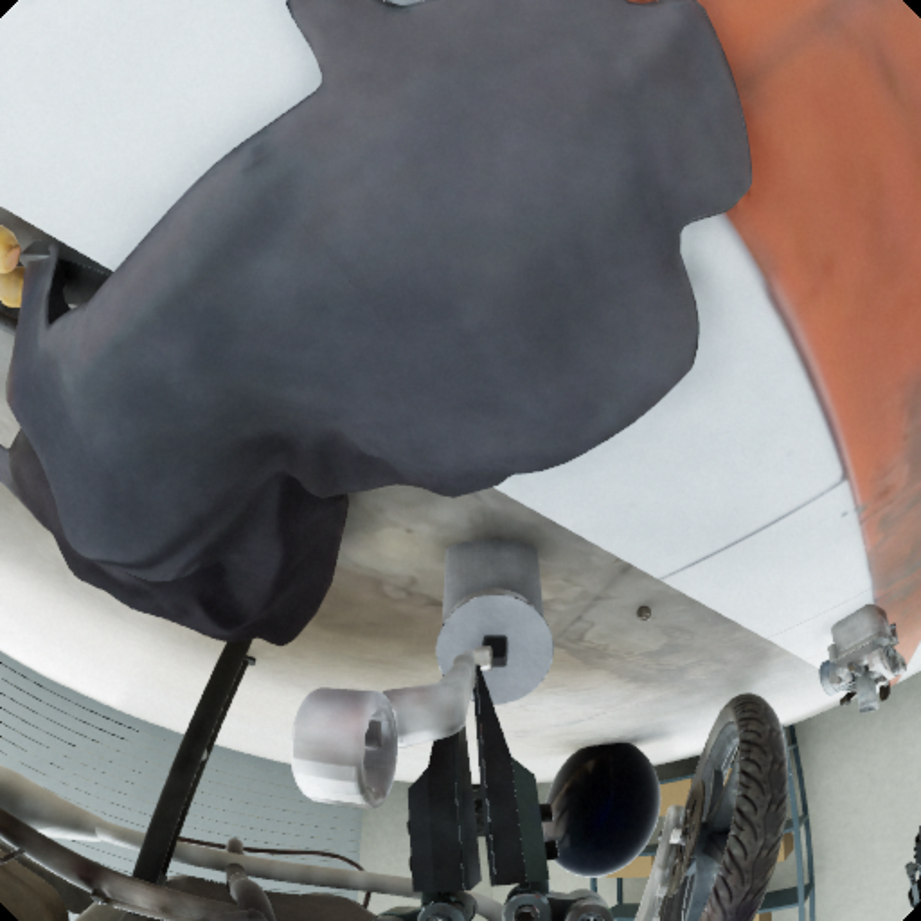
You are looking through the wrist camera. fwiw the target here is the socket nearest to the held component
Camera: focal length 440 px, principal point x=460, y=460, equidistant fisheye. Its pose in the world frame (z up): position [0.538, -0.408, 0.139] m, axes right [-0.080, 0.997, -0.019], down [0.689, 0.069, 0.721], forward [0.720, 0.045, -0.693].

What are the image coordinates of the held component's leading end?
x=484, y=657

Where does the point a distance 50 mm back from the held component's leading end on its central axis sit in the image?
x=483, y=666

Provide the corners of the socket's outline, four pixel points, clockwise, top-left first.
x=482, y=635, x=508, y=635, x=507, y=667, x=481, y=666

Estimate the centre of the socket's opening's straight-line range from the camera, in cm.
20.3 cm

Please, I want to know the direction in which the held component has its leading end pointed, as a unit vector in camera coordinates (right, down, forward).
[0.06, 0.38, 0.92]

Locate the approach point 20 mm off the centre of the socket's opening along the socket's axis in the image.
x=496, y=662

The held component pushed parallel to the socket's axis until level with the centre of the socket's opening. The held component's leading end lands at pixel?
x=484, y=656

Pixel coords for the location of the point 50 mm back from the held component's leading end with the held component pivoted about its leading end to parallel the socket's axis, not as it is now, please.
x=484, y=693

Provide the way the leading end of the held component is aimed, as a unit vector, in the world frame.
[0.92, 0.13, -0.37]

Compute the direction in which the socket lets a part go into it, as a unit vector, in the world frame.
[0.84, 0.11, -0.54]

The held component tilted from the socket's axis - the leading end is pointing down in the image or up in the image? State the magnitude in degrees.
down, 11°

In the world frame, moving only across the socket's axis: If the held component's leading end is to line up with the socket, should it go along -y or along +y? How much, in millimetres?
+y, 5 mm

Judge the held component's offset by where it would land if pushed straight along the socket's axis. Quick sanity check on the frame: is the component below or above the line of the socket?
Below

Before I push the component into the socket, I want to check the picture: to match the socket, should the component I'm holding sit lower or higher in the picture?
higher
